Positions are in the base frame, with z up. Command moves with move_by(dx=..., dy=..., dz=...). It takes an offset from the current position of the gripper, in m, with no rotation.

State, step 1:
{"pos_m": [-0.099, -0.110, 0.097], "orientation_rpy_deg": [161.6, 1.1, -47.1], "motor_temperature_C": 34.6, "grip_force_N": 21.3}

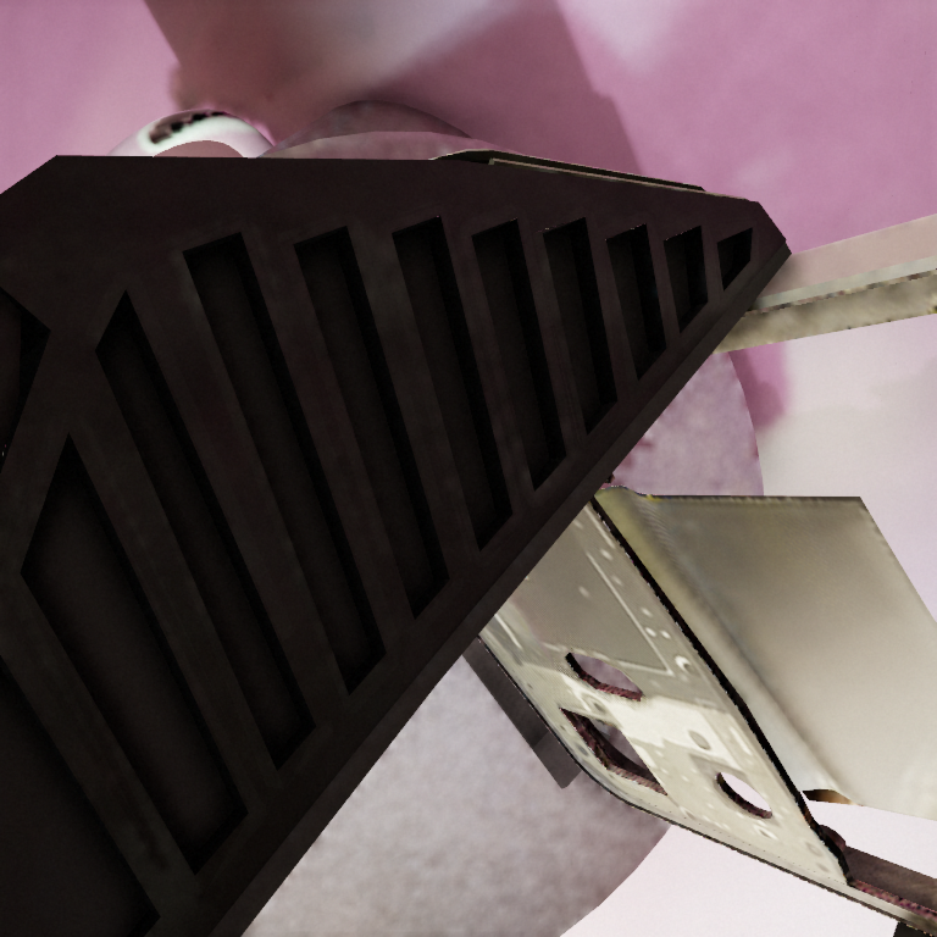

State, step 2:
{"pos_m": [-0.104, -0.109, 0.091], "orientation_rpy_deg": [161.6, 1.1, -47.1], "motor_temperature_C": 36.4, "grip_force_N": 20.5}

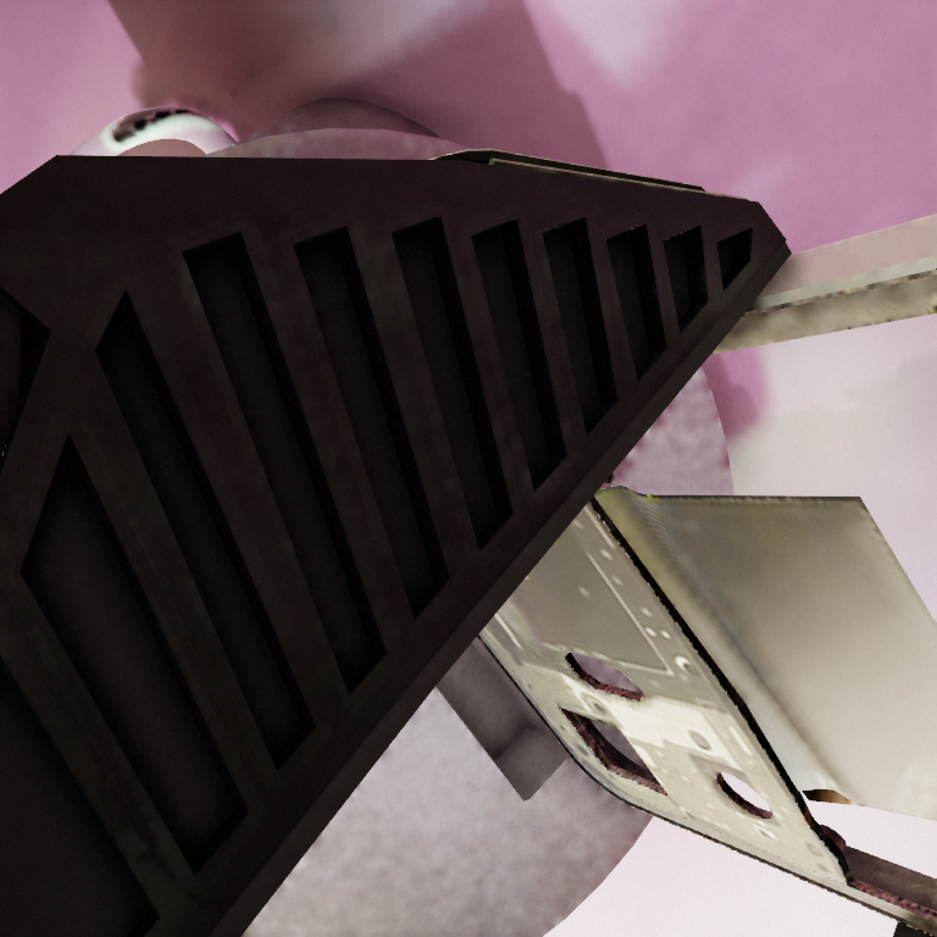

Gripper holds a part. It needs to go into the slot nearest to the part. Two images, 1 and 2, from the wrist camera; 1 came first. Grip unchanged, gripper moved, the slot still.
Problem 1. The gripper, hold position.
move_by(dx=0.000, dy=0.000, dz=0.000)
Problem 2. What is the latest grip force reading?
20.5 N
